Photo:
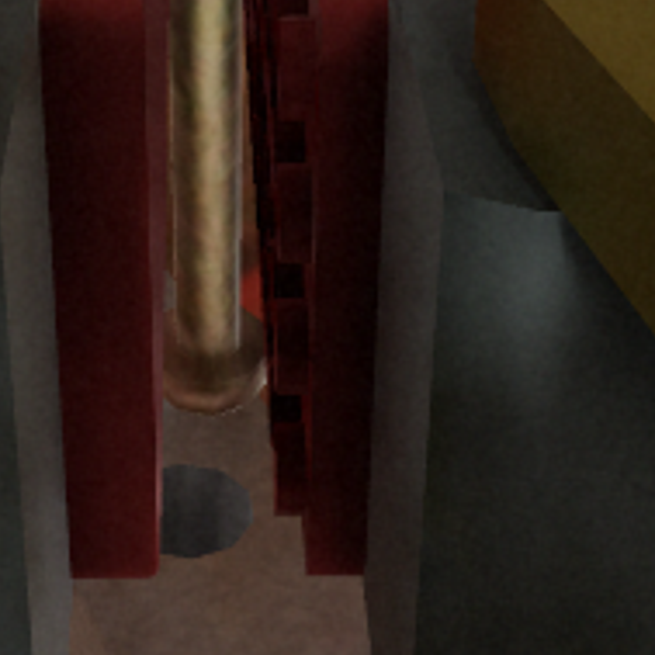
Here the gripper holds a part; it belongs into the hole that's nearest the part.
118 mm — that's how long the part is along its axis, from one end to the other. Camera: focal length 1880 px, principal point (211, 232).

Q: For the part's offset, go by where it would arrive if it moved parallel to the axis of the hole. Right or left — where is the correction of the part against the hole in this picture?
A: Left
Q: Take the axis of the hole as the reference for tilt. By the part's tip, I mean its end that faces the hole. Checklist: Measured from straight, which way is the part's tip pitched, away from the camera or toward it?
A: The tip is pitched 6.9° away from the camera.
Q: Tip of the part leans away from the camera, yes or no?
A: Yes
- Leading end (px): (208, 380)
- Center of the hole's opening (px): (185, 510)
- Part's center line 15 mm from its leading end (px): (206, 223)
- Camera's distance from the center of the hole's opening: 14.4 cm
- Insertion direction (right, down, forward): [0.00, 0.83, 0.56]
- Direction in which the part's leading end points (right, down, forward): [0.01, 0.75, 0.66]
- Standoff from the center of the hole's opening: 12.0 mm
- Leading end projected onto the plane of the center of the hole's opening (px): (208, 503)
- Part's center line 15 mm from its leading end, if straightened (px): (208, 207)
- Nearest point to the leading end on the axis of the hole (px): (185, 386)
